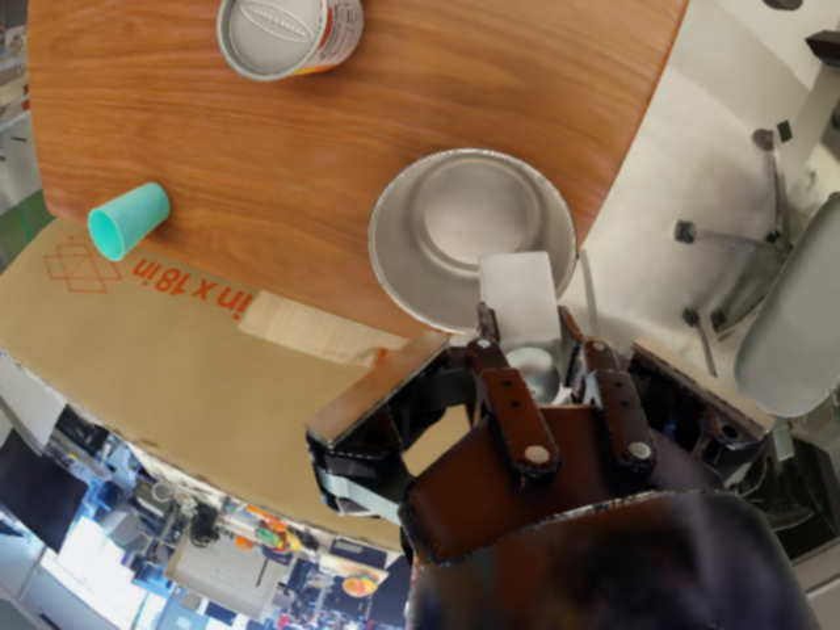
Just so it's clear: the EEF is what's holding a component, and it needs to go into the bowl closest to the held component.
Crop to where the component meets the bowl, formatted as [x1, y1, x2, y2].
[210, 60, 710, 560]
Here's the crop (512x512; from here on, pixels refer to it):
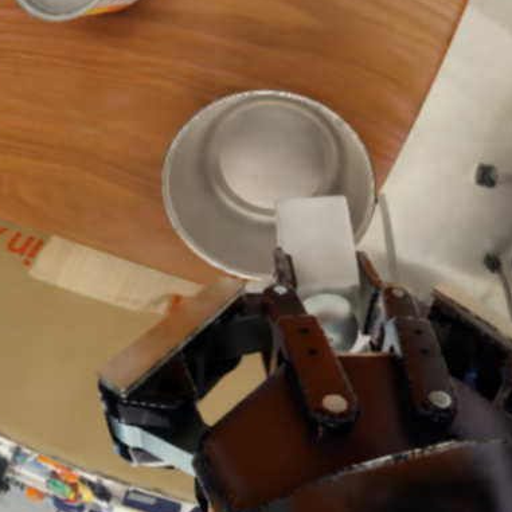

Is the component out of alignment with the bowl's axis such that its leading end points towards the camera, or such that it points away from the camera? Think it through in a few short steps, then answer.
Leading end at [310, 224]
50 mm back along its center line: [321, 298]
If it were straight, that would be at [311, 289]
The difference has a component of 8.7 px away from the camera
At about 1.79 px/mm, that's 8.7 / 1.79 = 4.9 mm
Its back end leans asin(4.9 / 50) = 6° that way, so its leading end points towards the camera
So: Towards

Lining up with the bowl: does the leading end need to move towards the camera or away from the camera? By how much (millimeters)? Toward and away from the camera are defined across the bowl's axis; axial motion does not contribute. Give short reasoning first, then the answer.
Leading end at [310, 224], bowl at [266, 198]
Gap along the axis ≈ 14.9 mm
Pushed straight in, it lands at [310, 210]
Its miss has a component of 8.6 px away from the camera
Scale that way ≈ 1.6 px/mm
Offset = 8.6 / 1.6 = 5.4 mm
So: Towards, 5.4 mm

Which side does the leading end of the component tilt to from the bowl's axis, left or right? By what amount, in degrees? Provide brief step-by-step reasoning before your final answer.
Leading end at [310, 224]
50 mm back along its center line: [321, 298]
If it were straight, that would be at [311, 289]
The difference has a component of 11.6 px right
At about 2.37 px/mm, that's 11.6 / 2.37 = 4.9 mm
Its back end leans asin(4.9 / 50) = 6° that way, so its leading end points left
So: Left, 6°

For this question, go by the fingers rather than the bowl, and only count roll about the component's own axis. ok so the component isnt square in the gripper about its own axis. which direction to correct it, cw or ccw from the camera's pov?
cw

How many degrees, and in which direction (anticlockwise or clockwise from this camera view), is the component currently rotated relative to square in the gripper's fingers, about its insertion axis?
8°, anticlockwise

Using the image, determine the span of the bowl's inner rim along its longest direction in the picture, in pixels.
208 px

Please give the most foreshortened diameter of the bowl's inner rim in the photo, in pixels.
183 px

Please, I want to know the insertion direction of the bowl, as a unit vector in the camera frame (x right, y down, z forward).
[0.19, -0.61, 0.77]
